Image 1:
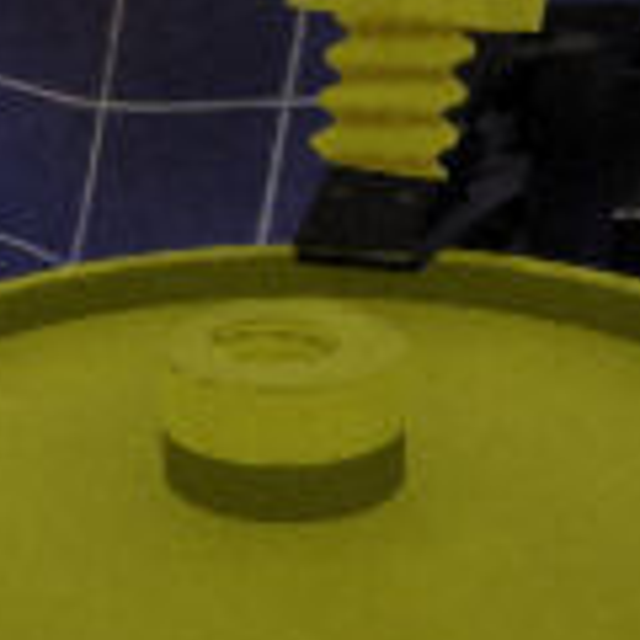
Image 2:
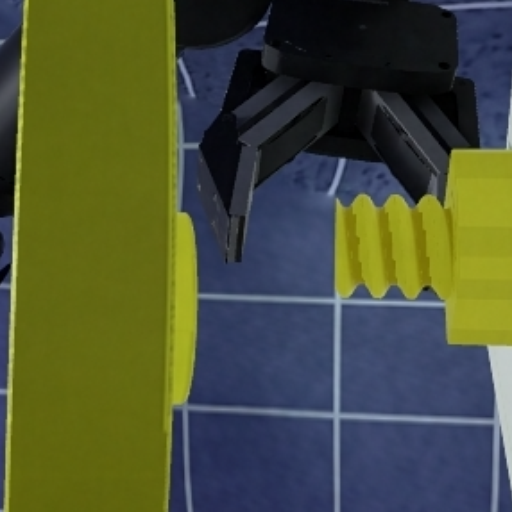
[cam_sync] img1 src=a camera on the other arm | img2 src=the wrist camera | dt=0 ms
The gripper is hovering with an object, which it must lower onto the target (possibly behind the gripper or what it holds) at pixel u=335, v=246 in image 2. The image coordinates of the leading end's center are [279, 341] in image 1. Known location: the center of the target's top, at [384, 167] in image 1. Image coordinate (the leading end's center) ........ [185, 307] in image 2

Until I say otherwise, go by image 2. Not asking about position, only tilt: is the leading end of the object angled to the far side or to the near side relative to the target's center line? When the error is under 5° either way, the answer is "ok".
far side
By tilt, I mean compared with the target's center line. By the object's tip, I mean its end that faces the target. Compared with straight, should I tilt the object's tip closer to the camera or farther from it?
Closer to the camera.
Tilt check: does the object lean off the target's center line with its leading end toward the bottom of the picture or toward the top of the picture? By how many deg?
down, 0.2°
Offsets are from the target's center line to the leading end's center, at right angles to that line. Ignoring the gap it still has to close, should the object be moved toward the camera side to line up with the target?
Yes
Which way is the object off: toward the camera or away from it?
Away from the camera, 2.2 mm.
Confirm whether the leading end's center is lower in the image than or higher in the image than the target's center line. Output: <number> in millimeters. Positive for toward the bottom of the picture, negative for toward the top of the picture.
13.8
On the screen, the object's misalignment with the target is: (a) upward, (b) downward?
(b) downward
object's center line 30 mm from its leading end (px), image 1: [283, 500]
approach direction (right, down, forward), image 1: [0.12, -0.98, -0.18]
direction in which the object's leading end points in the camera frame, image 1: [-0.10, -0.95, -0.31]
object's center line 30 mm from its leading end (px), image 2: [45, 304]
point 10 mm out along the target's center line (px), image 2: [288, 245]
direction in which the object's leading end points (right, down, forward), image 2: [0.99, 0.03, 0.12]
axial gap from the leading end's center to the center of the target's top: 32.2 mm
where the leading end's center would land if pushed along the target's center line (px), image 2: [335, 311]
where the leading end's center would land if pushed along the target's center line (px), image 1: [311, 154]
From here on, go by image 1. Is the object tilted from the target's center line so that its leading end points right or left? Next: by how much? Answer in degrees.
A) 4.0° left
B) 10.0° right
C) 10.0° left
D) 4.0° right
C
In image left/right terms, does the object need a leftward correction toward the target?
No
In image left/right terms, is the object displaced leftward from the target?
Yes
